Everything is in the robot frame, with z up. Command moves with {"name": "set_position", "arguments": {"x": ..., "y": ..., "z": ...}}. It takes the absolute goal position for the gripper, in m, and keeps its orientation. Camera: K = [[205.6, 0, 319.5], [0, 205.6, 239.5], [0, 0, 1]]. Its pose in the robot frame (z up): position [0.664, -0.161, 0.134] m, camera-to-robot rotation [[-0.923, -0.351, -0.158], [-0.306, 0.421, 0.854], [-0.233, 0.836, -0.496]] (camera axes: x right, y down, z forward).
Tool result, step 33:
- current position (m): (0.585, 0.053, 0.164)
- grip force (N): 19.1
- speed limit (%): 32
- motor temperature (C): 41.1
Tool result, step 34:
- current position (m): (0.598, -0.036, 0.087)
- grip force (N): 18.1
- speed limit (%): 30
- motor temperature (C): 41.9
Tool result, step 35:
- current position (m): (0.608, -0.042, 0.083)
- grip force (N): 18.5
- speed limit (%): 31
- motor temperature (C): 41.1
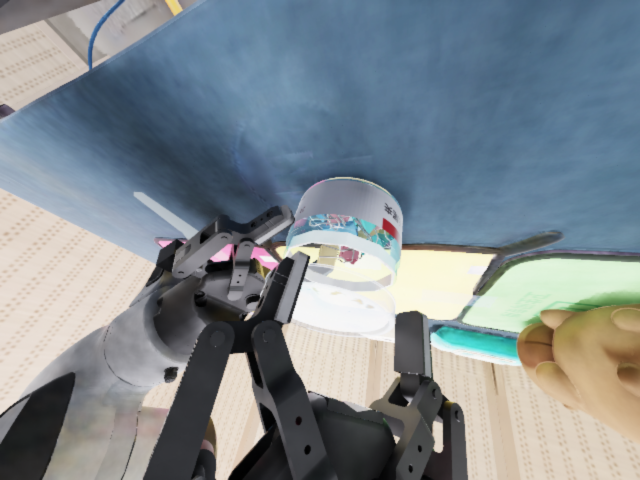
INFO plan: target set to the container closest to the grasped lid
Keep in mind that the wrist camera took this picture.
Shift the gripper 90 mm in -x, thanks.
{"name": "set_position", "arguments": {"x": 0.518, "y": -0.042, "z": 0.083}}
